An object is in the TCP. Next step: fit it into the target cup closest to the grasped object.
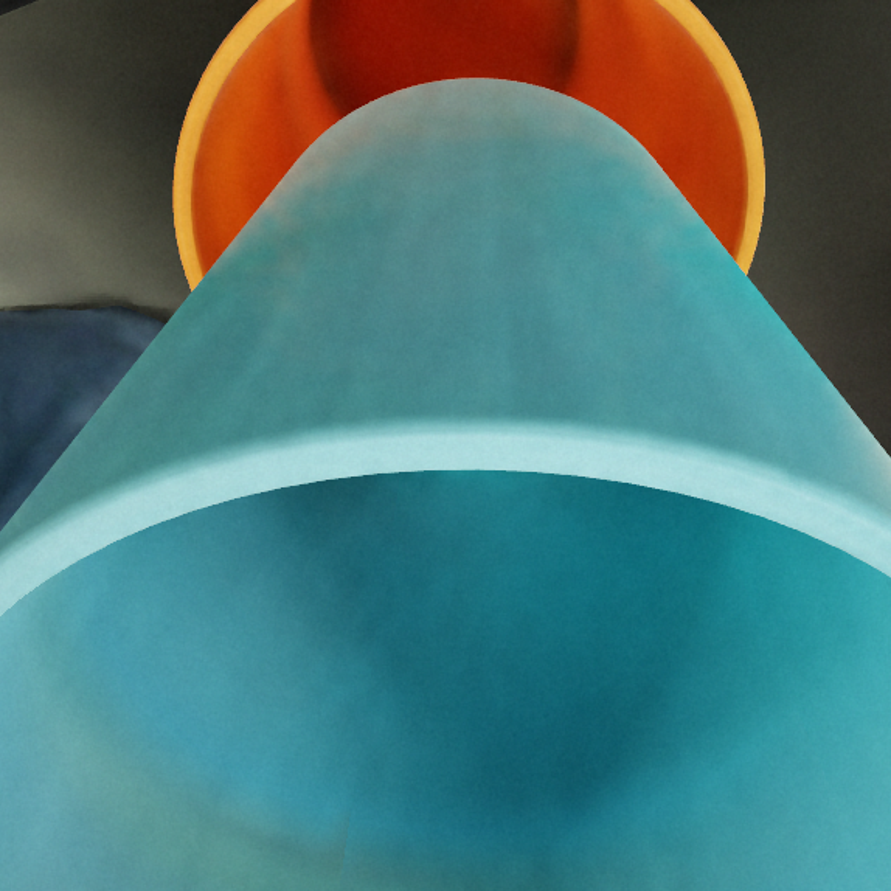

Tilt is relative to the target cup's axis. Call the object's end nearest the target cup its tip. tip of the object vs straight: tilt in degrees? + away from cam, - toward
+2°
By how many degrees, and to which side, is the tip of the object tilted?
4° to the right
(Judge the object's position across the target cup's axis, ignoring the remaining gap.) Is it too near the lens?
No
